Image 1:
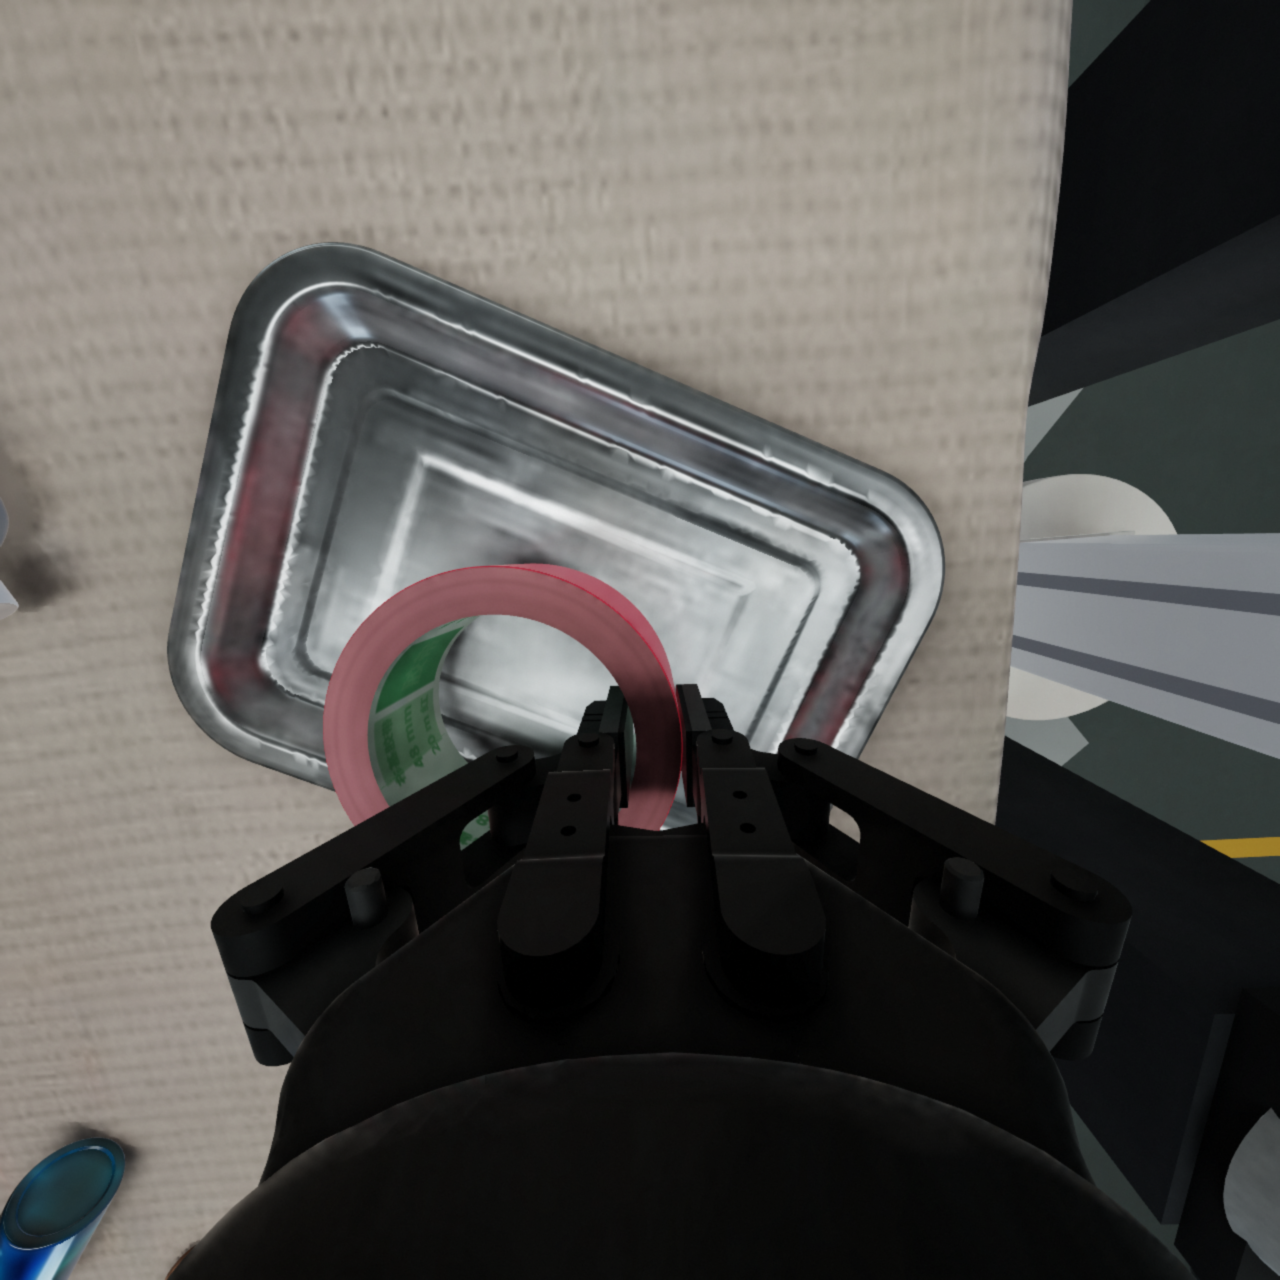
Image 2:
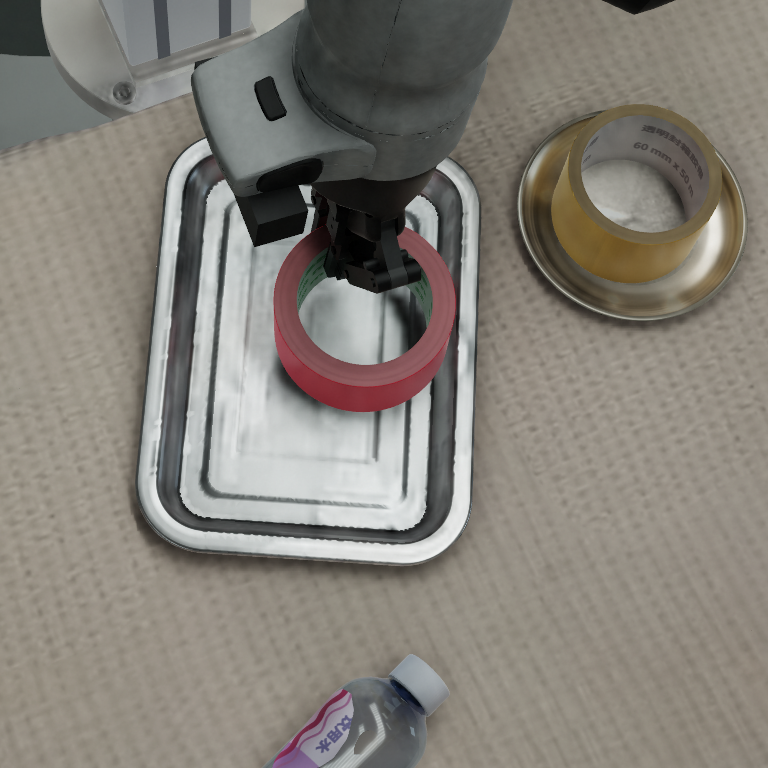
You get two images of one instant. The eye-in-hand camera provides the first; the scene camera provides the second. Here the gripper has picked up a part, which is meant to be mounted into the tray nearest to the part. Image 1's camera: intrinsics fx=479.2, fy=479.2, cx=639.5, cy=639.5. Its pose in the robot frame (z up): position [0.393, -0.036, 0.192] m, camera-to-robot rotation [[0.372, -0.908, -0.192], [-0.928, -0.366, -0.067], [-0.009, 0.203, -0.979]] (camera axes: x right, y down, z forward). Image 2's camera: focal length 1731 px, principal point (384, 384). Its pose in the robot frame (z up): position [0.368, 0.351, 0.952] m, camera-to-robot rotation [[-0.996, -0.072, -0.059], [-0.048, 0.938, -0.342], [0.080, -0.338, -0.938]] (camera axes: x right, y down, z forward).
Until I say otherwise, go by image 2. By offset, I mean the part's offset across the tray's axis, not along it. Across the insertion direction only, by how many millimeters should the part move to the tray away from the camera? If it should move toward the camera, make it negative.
-9 mm
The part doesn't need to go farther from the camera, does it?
No, it doesn't.
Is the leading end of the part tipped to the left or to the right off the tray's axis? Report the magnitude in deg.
1° right
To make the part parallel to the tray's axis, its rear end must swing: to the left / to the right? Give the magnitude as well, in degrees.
1° right
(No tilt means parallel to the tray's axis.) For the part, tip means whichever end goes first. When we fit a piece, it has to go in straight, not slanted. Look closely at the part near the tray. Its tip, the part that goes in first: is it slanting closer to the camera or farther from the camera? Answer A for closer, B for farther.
B
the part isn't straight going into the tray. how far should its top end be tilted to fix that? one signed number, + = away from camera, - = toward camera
+2°
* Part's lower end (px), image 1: (539, 700)
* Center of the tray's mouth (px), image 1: (545, 627)
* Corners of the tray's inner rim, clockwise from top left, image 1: (282, 253), (941, 536), (746, 911), (184, 710)
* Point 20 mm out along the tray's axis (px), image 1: (533, 638)
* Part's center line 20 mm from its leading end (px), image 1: (525, 718)
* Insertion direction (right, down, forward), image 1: [0.01, -0.20, 0.98]
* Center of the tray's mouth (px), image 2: (314, 339)
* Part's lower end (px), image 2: (361, 329)
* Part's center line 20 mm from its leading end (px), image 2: (363, 316)
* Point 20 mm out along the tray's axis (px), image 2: (316, 326)
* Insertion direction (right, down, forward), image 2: [-0.08, 0.34, 0.94]
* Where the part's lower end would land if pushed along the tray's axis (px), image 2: (361, 330)
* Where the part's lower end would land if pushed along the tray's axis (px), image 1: (540, 698)
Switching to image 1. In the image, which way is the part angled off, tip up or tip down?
Tip down
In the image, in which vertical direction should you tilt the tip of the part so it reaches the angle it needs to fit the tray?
Up
